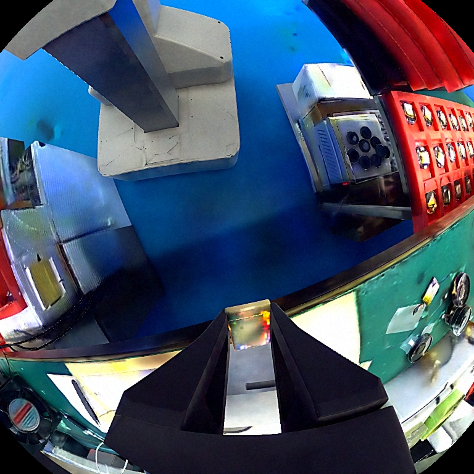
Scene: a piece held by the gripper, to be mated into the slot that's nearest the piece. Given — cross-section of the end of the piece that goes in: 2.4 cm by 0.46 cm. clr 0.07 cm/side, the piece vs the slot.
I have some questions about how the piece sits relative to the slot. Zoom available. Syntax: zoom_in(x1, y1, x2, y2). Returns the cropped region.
zoom_in(180, 230, 350, 400)
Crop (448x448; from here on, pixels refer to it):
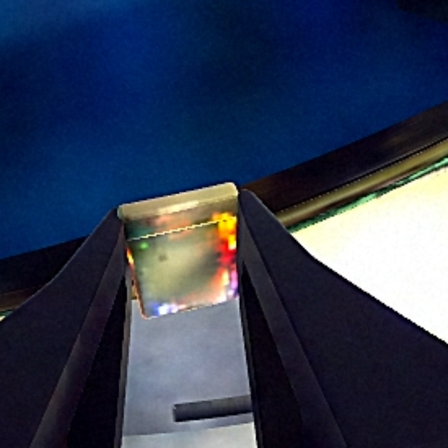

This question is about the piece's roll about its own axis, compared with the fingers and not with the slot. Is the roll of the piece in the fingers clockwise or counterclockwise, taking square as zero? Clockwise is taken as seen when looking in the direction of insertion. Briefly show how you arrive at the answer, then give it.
Across its leading end, its midline runs from (141, 314) to (241, 291)
Square in the fingers, that would run from (141, 306) to (243, 298)
So it's rolled about 11° counterclockwise
Final answer: Counterclockwise

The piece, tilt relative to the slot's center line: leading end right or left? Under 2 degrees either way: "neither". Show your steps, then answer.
Leading end at (192, 303)
30 mm back along its center line: (179, 211)
If it were straight, that would be at (176, 195)
The difference has a component of 1.0 px right
At about 4.9 px/mm, that's 1.0 / 4.9 = 0.2 mm
Its back end leans asin(0.2 / 30) = 0° that way
Final answer: neither

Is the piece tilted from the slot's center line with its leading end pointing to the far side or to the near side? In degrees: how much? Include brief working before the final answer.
If it were straight, the piece would be seen about 51° from end-on
It's seen about 39° from end-on
Its back end leans 51 - 39 = 12° to the near side, so its leading end points to the far side
Final answer: Far side, 12 degrees

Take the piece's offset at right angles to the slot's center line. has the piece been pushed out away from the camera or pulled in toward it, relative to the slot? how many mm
pushed out away from the camera, 16.1 mm

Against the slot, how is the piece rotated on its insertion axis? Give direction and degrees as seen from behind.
Anticlockwise 8°

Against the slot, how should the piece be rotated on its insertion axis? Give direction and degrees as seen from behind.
Clockwise 8°
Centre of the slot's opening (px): (226, 407)
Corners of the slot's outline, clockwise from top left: (171, 404), (278, 389), (283, 407), (172, 422)
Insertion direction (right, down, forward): [0.14, 0.98, 0.16]
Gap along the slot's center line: 21.3 mm
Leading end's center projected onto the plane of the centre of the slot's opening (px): (200, 364)
